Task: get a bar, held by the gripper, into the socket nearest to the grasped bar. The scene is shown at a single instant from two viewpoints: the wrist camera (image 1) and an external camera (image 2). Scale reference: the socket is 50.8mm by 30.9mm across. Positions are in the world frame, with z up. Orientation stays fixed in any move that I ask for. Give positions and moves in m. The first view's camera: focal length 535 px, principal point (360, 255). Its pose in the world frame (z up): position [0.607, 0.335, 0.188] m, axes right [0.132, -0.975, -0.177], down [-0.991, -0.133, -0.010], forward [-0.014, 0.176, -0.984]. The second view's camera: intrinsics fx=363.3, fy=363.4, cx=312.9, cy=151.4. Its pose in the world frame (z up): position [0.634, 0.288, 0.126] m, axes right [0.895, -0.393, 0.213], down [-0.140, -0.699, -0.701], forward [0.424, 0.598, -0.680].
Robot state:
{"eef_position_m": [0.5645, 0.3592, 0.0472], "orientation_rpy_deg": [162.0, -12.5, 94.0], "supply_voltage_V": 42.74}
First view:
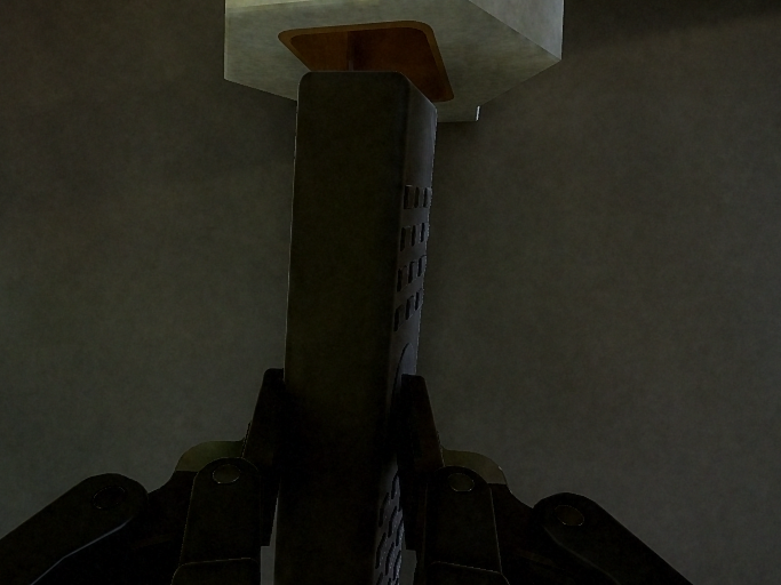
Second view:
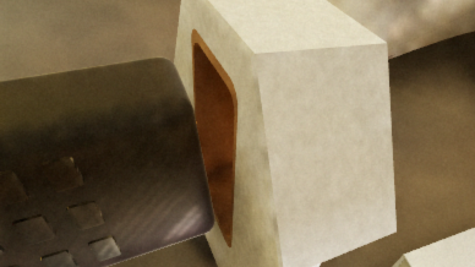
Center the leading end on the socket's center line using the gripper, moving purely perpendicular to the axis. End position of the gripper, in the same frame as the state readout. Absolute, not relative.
[0.5645, 0.3590, 0.0468]
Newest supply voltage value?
42.74 V
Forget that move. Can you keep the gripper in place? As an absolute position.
[0.5645, 0.3592, 0.0472]
